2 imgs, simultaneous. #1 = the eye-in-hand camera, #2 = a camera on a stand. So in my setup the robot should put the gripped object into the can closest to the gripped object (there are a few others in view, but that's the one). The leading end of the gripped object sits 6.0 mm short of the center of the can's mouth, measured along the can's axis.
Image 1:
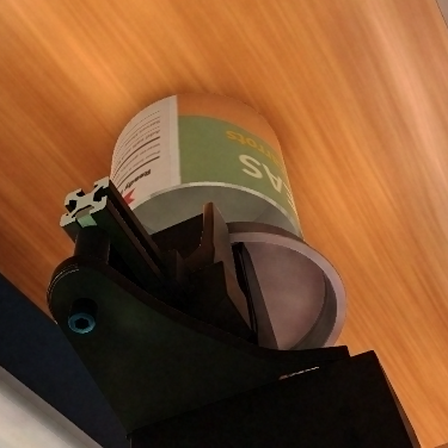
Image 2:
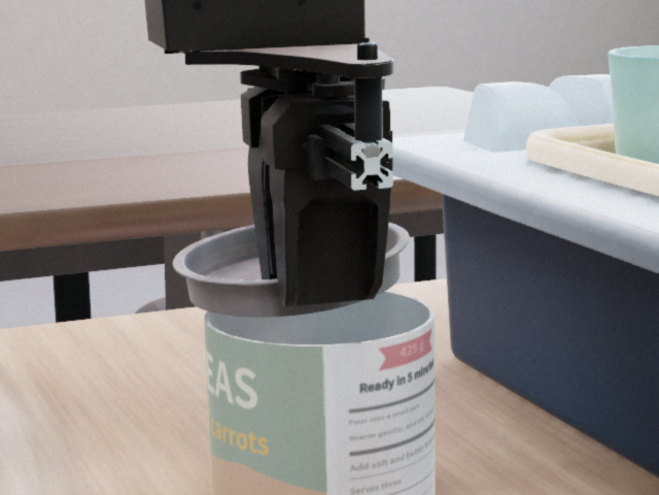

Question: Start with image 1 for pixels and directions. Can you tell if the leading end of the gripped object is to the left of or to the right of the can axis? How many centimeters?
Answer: 0.8 cm right

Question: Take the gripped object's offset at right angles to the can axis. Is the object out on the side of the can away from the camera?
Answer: Yes

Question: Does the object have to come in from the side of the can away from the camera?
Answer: Yes

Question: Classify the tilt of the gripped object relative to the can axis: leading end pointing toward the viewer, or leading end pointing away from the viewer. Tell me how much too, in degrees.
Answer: 2.8° away

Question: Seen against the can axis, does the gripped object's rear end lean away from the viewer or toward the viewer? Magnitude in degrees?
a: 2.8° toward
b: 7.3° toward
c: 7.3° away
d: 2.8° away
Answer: a

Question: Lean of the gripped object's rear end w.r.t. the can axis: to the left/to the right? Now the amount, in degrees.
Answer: 4.7° right

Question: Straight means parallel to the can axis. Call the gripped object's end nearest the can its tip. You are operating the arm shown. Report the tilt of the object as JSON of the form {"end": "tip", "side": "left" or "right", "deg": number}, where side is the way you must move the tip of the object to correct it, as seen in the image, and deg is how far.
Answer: {"end": "tip", "side": "right", "deg": 4.7}
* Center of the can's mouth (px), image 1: [204, 266]
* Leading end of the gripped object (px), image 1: [232, 300]
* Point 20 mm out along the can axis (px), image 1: [207, 313]
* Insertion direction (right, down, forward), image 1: [-0.05, -0.60, 0.80]
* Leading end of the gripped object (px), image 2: [295, 283]
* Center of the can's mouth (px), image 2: [319, 314]
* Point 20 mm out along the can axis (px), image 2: [318, 242]
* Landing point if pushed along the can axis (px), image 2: [295, 304]
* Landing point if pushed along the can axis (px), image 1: [230, 287]
